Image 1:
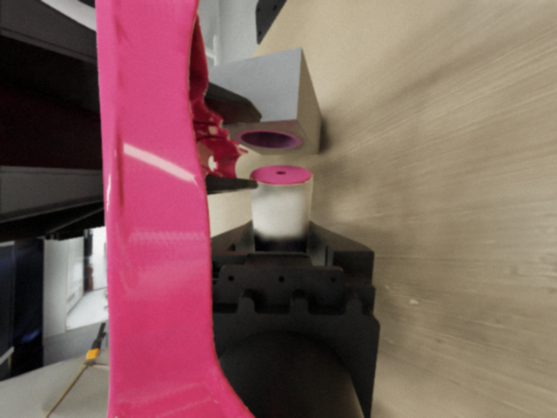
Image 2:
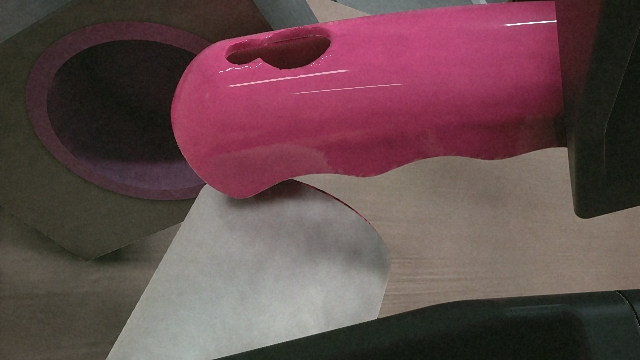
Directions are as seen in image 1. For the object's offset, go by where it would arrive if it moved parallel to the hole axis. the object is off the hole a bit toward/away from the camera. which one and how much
toward, 31.1 mm
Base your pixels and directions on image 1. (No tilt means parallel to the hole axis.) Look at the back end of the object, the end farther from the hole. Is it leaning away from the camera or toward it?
Away
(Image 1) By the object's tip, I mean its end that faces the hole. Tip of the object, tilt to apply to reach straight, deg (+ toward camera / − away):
-23°
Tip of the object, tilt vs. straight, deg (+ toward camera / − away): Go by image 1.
23°
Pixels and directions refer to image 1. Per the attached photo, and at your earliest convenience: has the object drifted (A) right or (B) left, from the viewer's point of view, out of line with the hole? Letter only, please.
A
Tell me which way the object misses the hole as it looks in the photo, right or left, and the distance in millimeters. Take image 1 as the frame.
Right, 10.7 millimeters
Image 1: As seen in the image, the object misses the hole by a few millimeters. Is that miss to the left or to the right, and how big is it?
To the right, 10.7 mm
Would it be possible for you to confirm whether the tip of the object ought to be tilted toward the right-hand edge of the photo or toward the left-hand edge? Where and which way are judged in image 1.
It ought to be tilted toward the right-hand edge.
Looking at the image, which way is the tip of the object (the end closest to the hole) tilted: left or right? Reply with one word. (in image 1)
left
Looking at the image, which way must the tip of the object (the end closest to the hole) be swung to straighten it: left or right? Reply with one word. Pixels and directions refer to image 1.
right
